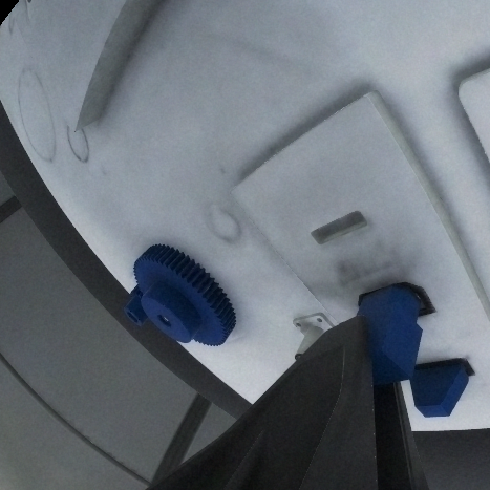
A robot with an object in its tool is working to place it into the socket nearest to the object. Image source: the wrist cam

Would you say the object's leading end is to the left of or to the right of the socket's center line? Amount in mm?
left, 1.6 mm
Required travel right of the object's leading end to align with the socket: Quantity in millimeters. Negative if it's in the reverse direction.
1.6
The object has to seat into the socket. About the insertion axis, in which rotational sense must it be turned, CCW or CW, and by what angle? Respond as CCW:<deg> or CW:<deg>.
CW:8
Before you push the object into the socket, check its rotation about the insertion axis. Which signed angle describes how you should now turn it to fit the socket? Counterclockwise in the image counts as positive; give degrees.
-8°
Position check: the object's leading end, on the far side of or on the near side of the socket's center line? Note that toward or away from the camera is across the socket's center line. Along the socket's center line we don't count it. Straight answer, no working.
near side
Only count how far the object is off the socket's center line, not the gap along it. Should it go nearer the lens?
No
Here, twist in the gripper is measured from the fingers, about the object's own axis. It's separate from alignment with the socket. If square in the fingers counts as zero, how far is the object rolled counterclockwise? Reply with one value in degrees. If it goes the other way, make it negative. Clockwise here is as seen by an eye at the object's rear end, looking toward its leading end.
10
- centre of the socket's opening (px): [392, 304]
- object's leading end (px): [387, 300]
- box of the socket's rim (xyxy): [365, 288, 425, 320]
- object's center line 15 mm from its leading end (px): [374, 341]
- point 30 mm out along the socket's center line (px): [364, 390]
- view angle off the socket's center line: 48 degrees
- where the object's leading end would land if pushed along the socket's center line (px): [389, 294]
